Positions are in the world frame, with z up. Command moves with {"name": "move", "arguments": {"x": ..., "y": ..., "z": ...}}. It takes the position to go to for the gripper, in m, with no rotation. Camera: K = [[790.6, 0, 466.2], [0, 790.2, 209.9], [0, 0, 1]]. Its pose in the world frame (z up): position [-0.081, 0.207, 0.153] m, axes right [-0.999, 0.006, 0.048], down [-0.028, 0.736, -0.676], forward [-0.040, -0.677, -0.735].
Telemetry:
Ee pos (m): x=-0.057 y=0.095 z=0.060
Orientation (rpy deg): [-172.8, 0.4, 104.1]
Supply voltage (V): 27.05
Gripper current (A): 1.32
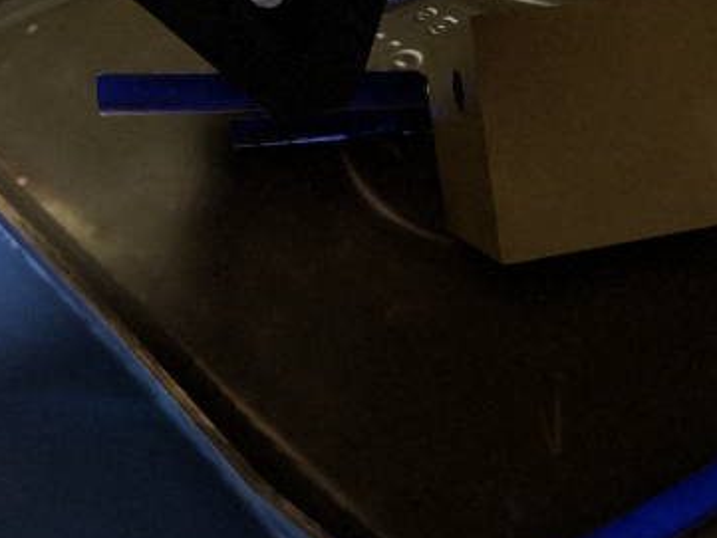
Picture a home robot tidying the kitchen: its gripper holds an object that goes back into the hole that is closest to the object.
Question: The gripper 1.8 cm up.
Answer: {"name": "move", "arguments": {"x": -0.057, "y": 0.095, "z": 0.078}}
